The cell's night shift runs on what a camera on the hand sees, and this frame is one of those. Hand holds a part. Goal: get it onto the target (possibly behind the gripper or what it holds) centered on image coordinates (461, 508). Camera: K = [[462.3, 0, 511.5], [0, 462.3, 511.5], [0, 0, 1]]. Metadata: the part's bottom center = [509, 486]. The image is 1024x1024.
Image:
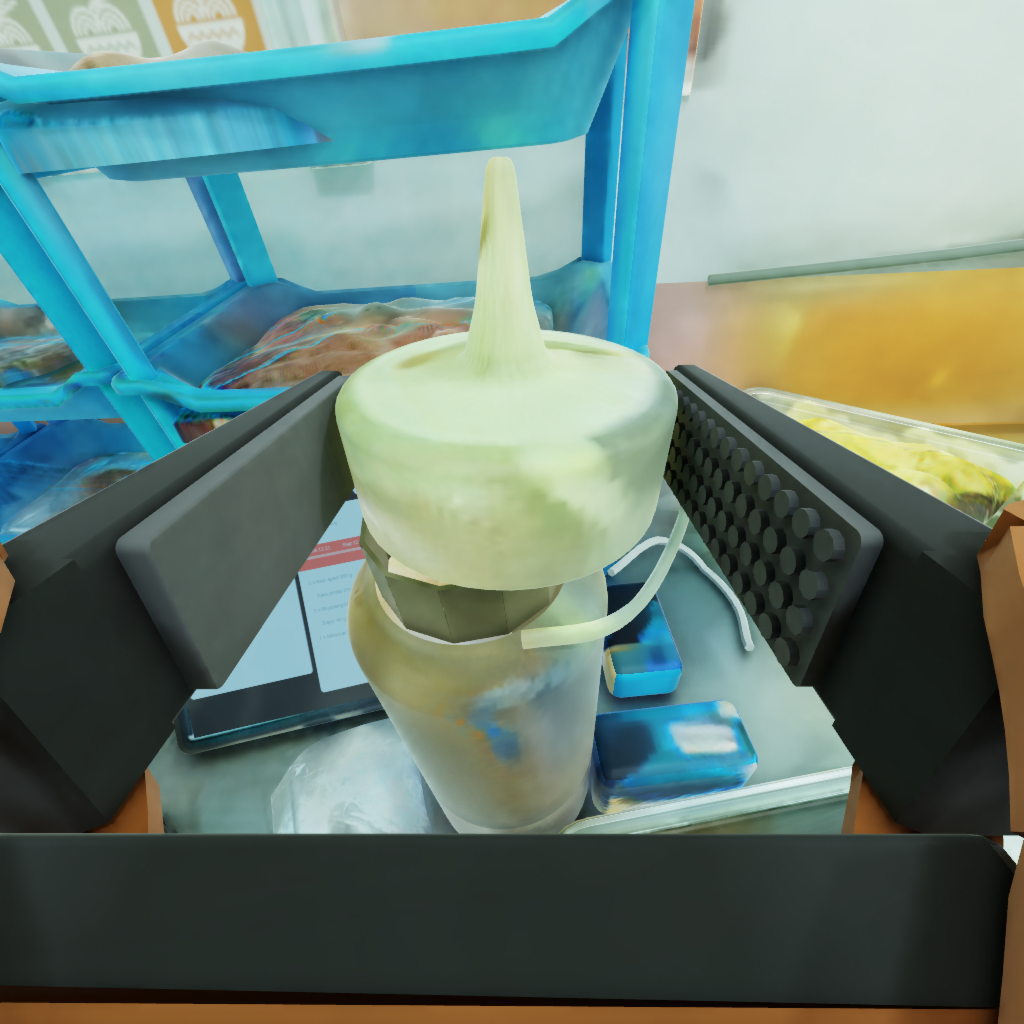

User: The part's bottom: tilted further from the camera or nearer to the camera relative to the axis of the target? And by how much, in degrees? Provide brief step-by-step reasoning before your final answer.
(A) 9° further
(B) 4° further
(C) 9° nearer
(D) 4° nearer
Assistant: If it were straight, the part would be seen about 51° from end-on
It's seen about 55° from end-on
Its tail end leans 55 - 51 = 4° further from the camera, so its bottom points nearer to the camera
Answer: D
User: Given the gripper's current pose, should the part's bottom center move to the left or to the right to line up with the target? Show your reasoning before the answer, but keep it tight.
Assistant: Bottom at [509, 486], target at [461, 508]
Gap along the axis ≈ 20.4 mm
Pushed straight on, it lands at [515, 547]
Its miss has a component of 47.4 px to the right
Scale that way ≈ 3.7 px/mm
Offset = 47.4 / 3.7 = 12.8 mm
Answer: left
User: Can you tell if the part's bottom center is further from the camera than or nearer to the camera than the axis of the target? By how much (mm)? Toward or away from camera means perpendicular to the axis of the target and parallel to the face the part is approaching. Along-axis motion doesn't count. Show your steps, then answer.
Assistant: Bottom at [509, 486], target at [461, 508]
Gap along the axis ≈ 20.4 mm
Pushed straight on, it lands at [515, 547]
Its miss has a component of 46.7 px nearer to the camera
Scale that way ≈ 2.56 px/mm
Offset = 46.7 / 2.56 = 18.2 mm
Answer: nearer, 18.2 mm
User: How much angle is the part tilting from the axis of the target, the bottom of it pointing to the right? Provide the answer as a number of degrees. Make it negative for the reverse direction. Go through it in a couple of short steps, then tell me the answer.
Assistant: Bottom at [509, 486]
50 mm back along its center line: [502, 230]
If it were straight, that would be at [483, 235]
The difference has a component of 21.1 px to the right
At about 6.33 px/mm, that's 21.1 / 6.33 = 3.3 mm
Its tail end leans asin(3.3 / 50) = 4° that way, so its bottom points to the left
Answer: -4
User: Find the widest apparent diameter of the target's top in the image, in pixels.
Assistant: 205 px
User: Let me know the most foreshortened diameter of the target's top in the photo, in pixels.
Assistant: 134 px
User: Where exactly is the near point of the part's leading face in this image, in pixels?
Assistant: [535, 591]
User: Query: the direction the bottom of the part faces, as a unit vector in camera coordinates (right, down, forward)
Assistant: [0.02, 0.79, 0.62]
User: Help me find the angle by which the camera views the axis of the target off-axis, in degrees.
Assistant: 49°
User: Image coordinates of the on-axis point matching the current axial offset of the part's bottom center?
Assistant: [449, 449]
